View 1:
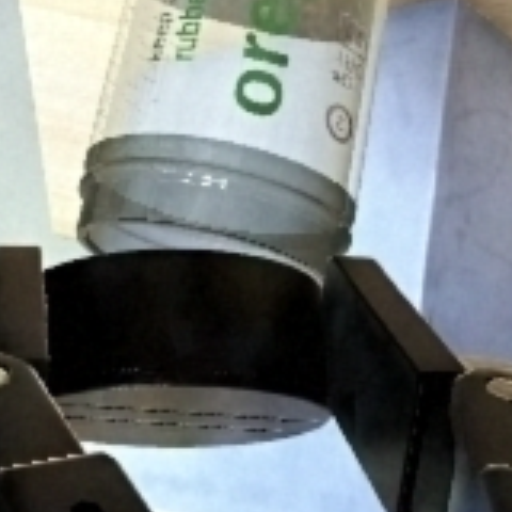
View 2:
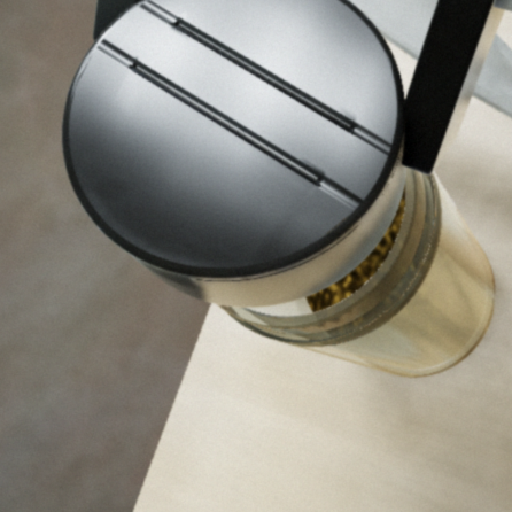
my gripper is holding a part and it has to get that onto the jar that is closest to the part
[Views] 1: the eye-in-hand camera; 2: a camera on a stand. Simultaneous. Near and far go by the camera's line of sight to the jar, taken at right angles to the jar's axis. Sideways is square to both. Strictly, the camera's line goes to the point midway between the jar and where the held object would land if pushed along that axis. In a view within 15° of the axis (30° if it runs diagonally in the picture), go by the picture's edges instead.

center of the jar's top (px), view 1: [201, 265]
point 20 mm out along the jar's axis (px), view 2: [240, 160]

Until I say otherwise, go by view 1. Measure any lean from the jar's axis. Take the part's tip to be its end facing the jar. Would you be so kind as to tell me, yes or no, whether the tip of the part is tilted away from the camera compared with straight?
Yes
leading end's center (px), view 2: [259, 161]
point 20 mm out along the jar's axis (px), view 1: [177, 383]

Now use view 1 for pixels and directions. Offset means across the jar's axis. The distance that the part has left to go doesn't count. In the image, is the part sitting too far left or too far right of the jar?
Left
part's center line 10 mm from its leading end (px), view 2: [247, 136]
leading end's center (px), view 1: [167, 298]
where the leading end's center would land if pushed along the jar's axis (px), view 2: [278, 176]
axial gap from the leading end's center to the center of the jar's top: 7.6 mm
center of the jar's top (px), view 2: [293, 200]
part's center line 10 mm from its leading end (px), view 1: [169, 359]
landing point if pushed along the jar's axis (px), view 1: [176, 254]

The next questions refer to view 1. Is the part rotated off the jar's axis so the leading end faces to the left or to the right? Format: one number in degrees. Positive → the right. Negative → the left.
-13

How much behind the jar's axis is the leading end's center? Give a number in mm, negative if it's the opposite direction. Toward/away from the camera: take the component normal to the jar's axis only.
-3.7

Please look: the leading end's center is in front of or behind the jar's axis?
in front
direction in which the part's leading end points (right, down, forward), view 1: [0.02, -0.88, 0.47]
